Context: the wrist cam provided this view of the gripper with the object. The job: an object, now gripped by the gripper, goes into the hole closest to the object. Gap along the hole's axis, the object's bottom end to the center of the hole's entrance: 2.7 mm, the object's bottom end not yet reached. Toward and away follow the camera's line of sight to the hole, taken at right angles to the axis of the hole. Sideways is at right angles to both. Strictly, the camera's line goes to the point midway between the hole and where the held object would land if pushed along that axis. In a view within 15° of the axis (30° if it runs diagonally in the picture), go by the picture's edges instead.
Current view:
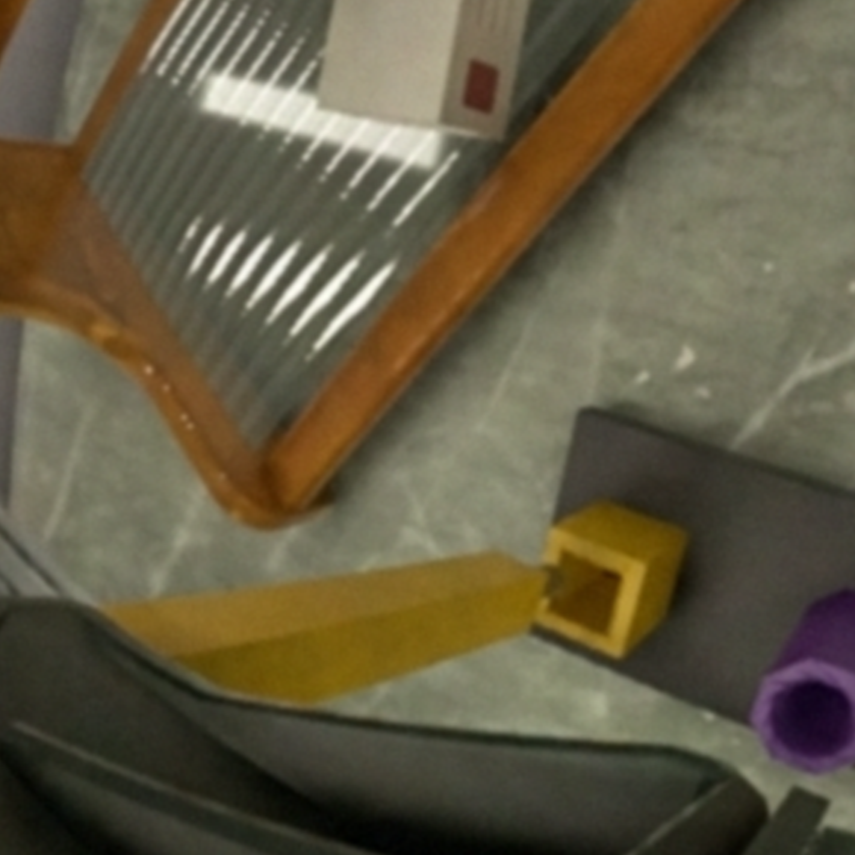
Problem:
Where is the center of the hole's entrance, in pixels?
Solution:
(585, 593)
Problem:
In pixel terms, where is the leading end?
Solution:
(555, 578)
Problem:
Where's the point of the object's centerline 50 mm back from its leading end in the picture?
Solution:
(444, 608)
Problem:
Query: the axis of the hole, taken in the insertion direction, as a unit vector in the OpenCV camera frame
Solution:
[0.51, -0.06, 0.86]
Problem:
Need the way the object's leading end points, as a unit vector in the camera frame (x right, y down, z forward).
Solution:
[0.47, 0.12, 0.87]
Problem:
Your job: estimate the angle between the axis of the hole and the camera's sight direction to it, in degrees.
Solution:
32 degrees
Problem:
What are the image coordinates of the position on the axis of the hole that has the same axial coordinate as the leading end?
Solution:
(580, 596)
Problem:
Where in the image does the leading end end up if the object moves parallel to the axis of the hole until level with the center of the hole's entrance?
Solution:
(560, 575)
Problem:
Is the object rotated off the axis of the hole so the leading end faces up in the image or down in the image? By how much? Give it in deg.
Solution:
down, 7 degrees
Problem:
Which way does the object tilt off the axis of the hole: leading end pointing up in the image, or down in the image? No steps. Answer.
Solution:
down
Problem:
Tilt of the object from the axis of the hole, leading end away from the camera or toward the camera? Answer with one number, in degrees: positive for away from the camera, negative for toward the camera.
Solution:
8
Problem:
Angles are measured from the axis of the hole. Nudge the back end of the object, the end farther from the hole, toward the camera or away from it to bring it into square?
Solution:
Away from it
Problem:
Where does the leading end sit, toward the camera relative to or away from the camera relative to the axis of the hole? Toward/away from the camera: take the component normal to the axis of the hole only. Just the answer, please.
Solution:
away
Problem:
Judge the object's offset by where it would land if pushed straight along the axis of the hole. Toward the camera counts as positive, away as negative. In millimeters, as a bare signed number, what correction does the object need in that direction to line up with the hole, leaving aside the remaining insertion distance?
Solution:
3.1
